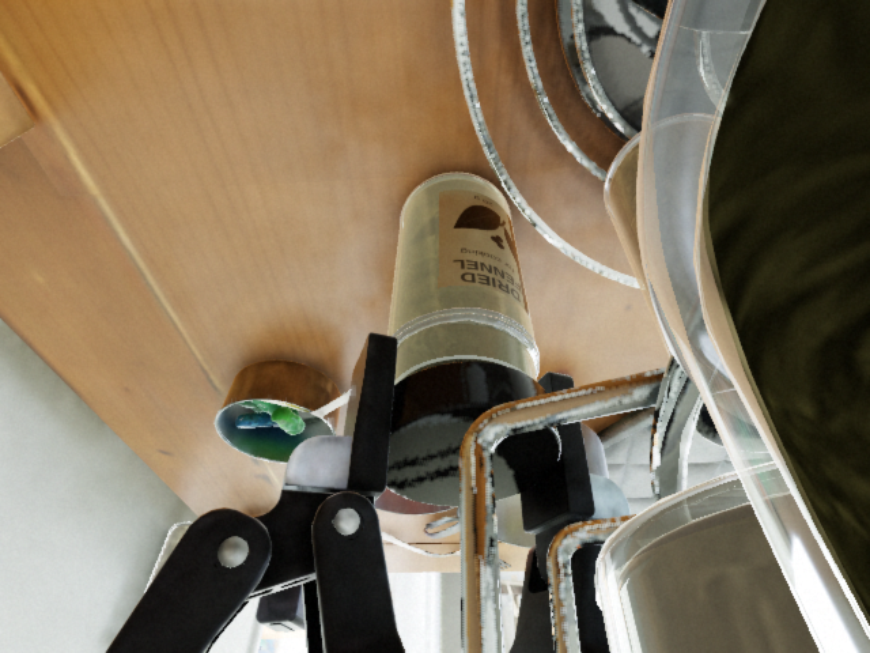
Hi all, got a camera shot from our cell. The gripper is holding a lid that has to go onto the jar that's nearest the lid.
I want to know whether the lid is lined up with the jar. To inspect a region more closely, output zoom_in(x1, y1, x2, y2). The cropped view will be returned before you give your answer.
zoom_in(320, 300, 600, 580)
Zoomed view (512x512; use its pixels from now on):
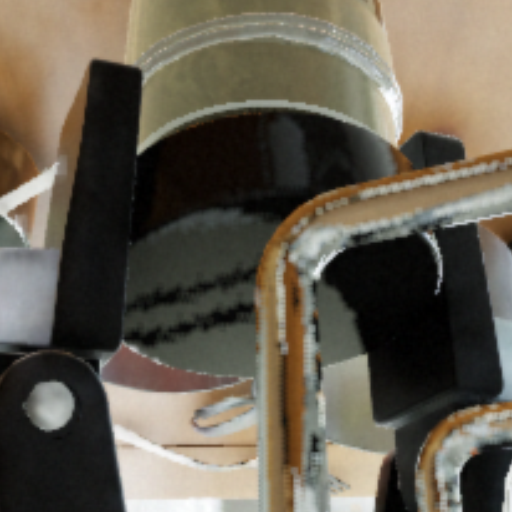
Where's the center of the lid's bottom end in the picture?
(260, 219)
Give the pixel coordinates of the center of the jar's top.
(261, 193)
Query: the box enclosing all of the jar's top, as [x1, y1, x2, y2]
[119, 99, 403, 268]
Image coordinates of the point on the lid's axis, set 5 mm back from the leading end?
(264, 250)
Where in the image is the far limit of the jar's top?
(264, 268)
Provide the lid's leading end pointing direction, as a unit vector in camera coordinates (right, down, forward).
[-0.05, -0.69, 0.73]
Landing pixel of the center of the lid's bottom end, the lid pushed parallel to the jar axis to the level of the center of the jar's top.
(259, 195)
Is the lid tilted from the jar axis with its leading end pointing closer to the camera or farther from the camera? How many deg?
1° farther
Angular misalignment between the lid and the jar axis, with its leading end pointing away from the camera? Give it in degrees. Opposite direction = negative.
1
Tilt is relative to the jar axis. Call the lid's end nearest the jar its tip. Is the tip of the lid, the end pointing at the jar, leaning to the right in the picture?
No
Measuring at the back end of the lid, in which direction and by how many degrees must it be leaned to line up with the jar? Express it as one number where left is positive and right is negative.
+4°
